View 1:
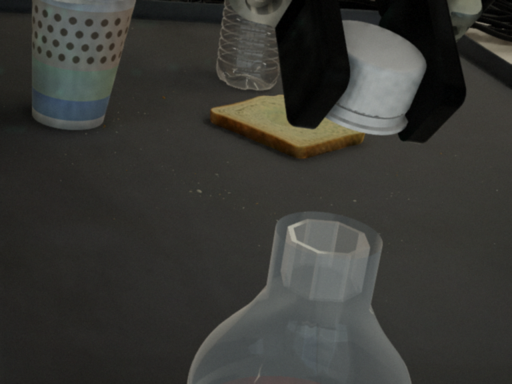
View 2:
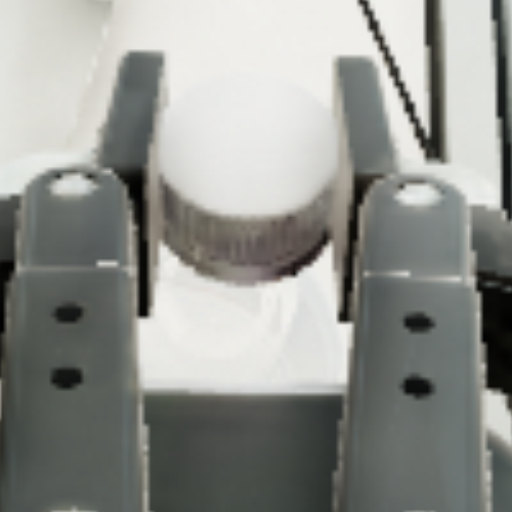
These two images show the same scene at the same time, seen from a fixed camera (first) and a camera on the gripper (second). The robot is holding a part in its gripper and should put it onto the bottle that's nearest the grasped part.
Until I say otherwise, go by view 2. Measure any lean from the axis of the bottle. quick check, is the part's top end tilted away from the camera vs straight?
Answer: yes
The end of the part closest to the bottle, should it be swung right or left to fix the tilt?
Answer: It should be swung left.
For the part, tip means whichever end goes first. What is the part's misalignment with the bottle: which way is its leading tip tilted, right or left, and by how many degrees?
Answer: Right, 9.2 degrees
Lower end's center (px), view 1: (352, 104)
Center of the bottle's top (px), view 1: (328, 236)
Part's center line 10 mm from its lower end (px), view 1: (367, 68)
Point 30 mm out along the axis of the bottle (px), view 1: (348, 125)
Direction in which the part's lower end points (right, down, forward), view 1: [-0.29, 0.80, 0.52]
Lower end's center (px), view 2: (245, 207)
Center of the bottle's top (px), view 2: (220, 282)
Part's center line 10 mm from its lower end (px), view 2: (247, 167)
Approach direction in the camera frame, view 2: [-0.17, 0.33, 0.93]
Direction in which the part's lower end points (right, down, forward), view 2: [-0.06, 0.52, 0.85]
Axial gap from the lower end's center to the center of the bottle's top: 0.0354 m
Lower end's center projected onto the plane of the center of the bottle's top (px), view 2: (220, 281)
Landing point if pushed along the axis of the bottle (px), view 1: (329, 237)
